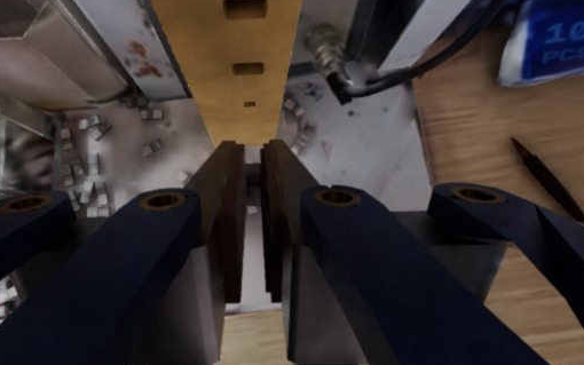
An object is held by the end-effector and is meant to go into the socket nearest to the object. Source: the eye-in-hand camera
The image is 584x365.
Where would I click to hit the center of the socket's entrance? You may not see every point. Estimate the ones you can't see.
(248, 69)
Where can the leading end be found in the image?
(252, 163)
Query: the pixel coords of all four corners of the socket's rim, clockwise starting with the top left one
(230, 63), (264, 61), (264, 74), (232, 75)
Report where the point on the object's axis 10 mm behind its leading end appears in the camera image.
(253, 191)
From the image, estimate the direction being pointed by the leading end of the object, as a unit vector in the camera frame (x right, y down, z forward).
[-0.04, -1.00, 0.00]
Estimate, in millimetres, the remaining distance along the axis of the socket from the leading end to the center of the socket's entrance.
37.2 mm
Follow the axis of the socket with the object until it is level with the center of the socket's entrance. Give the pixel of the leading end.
(247, 63)
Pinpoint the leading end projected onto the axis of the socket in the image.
(252, 165)
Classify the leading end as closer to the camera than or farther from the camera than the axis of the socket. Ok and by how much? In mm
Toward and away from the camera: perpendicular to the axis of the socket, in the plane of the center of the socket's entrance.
3.2 mm closer
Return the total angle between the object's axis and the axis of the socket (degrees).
4
